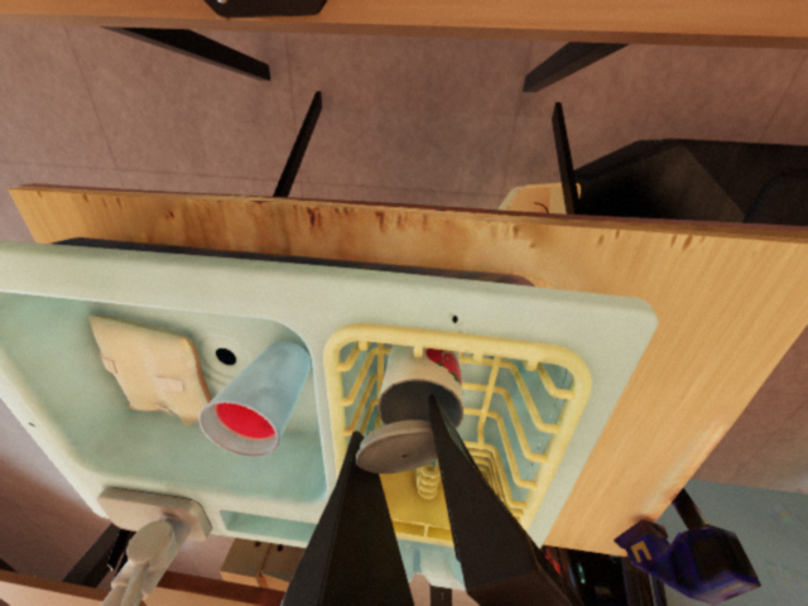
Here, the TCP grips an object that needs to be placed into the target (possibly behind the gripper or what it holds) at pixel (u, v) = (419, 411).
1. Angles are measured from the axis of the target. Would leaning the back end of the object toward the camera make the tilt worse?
No

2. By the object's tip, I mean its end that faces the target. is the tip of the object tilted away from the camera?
no

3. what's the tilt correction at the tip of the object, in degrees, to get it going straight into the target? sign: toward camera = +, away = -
-13°

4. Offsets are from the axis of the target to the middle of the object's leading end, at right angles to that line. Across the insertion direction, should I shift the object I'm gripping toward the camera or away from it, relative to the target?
I should shift it toward the camera.

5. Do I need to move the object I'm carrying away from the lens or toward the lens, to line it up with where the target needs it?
I need to move it toward the lens.

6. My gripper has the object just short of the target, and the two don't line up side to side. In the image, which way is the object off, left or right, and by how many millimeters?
Left, 8 mm

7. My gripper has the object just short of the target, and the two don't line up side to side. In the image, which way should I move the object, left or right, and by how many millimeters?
Right, 8 mm

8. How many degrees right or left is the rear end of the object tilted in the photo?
17° right.

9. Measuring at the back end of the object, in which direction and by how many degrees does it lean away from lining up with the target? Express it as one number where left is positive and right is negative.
-17°
